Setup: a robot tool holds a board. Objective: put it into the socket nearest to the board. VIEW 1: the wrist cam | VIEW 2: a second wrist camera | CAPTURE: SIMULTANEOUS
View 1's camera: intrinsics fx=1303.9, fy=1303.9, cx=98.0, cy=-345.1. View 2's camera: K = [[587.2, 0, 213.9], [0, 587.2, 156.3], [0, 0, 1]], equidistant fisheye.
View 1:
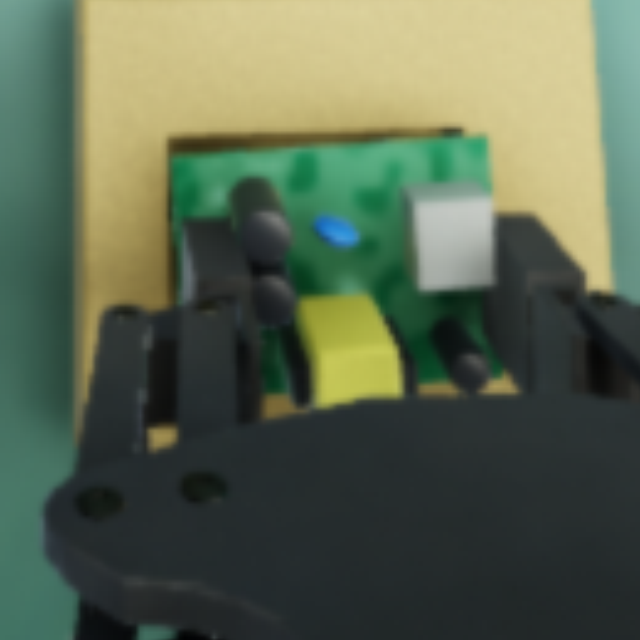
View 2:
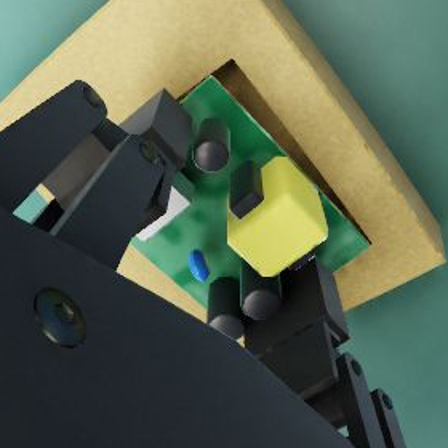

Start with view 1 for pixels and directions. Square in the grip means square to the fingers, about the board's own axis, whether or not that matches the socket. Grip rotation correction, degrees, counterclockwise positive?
-3°
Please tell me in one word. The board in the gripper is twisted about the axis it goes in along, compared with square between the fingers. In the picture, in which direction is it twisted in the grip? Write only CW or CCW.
CCW
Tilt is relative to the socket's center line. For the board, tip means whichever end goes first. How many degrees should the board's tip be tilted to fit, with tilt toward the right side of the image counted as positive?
-6°
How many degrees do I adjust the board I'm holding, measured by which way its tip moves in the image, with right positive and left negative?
-6°
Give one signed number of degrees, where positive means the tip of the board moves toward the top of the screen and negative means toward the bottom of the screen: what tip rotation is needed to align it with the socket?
-10
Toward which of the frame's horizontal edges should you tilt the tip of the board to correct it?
Toward the bottom edge
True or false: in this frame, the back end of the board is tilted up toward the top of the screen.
False
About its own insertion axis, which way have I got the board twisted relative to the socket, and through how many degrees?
Counterclockwise, through 4 degrees.
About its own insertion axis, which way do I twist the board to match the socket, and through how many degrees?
Clockwise, through 4 degrees.
